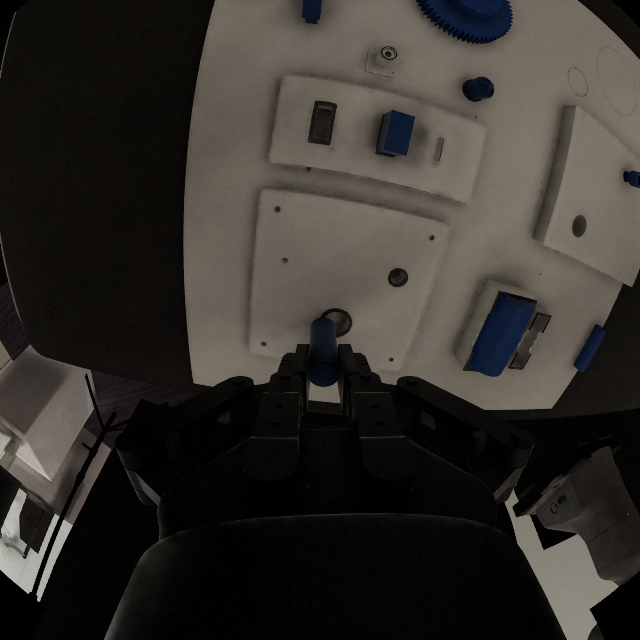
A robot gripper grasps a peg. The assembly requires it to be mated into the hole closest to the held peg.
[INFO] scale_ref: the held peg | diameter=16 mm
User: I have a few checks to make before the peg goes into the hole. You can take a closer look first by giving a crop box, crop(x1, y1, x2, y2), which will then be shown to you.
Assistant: crop(290, 300, 400, 410)
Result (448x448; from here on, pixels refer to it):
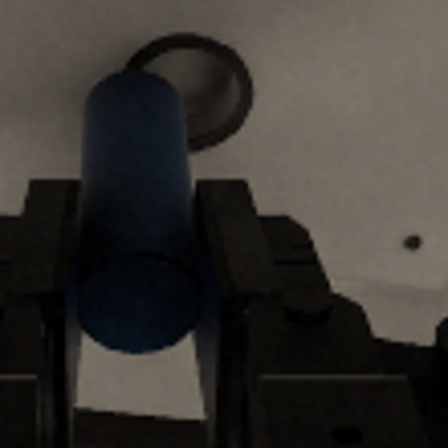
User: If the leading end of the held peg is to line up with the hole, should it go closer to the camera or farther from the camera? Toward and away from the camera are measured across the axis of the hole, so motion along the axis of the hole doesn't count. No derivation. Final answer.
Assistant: closer
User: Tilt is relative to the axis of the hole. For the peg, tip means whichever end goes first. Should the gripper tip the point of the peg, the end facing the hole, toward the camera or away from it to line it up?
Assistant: Toward the camera
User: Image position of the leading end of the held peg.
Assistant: (133, 113)
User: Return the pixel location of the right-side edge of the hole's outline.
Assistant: (239, 91)
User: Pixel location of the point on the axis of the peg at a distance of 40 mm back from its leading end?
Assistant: (137, 259)
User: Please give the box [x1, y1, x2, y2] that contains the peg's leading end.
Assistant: [82, 68, 184, 157]
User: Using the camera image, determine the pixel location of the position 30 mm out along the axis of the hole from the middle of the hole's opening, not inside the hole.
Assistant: (198, 209)
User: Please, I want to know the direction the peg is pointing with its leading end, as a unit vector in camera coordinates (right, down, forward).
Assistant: [0.00, -0.45, 0.89]
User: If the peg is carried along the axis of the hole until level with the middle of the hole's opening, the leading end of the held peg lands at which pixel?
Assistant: (133, 109)
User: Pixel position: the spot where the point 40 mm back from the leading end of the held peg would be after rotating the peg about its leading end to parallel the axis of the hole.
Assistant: (140, 275)
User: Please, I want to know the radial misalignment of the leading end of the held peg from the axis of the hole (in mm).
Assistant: 8.5 mm
